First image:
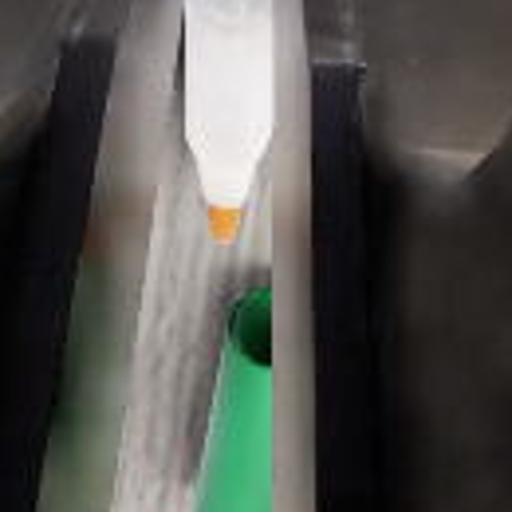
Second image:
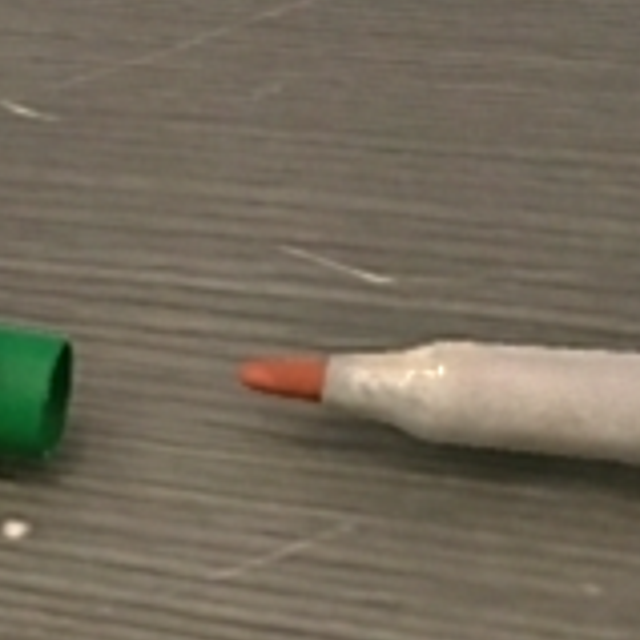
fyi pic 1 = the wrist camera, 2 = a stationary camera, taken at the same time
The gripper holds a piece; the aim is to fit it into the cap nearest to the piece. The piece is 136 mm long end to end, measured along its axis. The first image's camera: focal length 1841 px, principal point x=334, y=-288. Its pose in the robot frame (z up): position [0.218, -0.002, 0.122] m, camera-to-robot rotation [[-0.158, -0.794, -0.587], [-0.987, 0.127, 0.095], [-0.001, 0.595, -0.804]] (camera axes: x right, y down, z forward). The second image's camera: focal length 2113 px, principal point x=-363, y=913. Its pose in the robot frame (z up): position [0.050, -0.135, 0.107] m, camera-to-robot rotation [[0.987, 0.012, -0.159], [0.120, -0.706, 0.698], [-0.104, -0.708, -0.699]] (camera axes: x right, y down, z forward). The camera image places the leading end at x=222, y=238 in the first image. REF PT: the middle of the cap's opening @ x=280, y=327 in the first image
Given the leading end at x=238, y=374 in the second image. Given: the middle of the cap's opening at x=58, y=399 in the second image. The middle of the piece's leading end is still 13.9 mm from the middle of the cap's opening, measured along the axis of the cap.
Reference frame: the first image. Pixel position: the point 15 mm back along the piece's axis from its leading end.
x=228, y=138
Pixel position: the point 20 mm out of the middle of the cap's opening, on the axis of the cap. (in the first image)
x=303, y=202
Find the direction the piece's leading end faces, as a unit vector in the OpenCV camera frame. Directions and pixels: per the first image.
[-0.07, 0.80, 0.60]
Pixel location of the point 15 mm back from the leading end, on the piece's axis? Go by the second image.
x=420, y=390
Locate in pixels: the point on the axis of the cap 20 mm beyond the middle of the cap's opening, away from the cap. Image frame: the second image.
x=292, y=432
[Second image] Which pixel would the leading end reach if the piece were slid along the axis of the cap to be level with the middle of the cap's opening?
x=80, y=354
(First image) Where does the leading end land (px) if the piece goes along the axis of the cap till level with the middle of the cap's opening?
x=209, y=324
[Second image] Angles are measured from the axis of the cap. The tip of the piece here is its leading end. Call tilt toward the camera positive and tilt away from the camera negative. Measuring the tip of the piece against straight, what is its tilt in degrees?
+3°
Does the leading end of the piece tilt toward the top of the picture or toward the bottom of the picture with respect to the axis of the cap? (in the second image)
Down
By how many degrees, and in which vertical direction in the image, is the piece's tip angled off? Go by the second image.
3° down
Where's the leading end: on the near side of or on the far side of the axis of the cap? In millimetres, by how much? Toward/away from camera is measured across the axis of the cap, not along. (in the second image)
Far side, 6 mm
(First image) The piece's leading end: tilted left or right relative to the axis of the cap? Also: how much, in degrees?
Right, 4 degrees
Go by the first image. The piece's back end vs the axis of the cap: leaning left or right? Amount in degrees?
Left, 4 degrees
